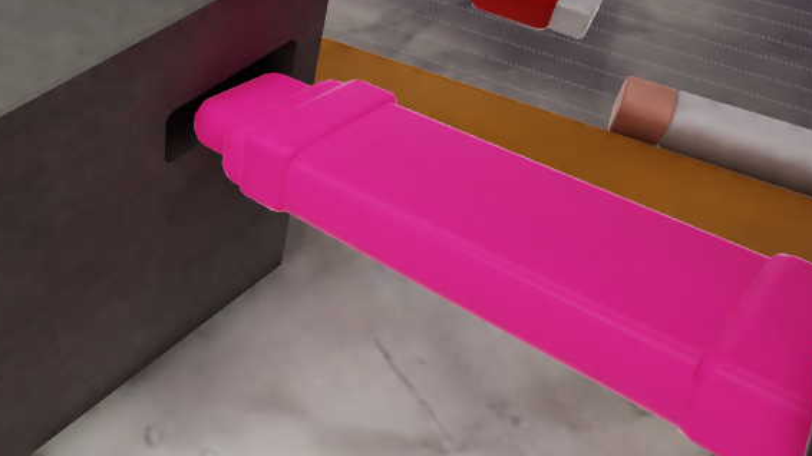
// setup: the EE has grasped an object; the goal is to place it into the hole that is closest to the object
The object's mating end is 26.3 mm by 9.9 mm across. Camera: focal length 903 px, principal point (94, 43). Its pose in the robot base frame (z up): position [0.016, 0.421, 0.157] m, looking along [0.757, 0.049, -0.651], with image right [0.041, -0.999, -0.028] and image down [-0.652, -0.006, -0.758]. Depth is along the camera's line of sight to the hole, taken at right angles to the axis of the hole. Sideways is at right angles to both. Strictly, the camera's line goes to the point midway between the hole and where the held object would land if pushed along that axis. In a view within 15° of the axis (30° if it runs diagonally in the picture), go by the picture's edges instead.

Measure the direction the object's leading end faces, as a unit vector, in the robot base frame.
[0.69, 0.70, -0.18]

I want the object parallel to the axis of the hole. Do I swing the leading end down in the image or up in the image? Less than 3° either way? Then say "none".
Up

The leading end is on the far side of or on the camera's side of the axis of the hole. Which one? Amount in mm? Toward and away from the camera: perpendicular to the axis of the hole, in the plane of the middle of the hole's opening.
Camera's side, 3 mm

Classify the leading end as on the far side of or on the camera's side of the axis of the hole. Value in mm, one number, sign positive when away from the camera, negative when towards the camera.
-3

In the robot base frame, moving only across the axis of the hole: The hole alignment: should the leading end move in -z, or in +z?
-z

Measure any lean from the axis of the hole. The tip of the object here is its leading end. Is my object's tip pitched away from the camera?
Yes.

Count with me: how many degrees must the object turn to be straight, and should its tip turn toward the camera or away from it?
5 degrees, toward the camera.

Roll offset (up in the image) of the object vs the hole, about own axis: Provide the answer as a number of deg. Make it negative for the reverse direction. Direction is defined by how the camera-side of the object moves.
13

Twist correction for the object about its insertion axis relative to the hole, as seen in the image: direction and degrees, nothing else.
counterclockwise 13°

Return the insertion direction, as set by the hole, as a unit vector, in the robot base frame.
[0.76, 0.65, 0.00]

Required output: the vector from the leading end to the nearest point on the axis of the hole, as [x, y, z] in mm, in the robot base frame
[1.5, -1.7, -2.3]

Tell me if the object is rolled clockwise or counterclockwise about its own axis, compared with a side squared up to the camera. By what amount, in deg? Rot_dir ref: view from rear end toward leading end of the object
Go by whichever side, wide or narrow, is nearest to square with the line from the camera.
Counterclockwise, 33°
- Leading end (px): (230, 101)
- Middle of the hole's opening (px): (232, 99)
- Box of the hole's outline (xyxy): [164, 35, 298, 166]
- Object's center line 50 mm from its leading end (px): (573, 264)
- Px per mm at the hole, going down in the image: 6.5
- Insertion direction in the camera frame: [-0.61, -0.50, 0.61]
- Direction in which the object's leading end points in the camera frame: [-0.66, -0.32, 0.68]
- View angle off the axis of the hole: 61°
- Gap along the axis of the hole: 2 mm
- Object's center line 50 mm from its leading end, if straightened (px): (536, 335)
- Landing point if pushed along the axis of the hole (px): (222, 95)
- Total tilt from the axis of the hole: 11°
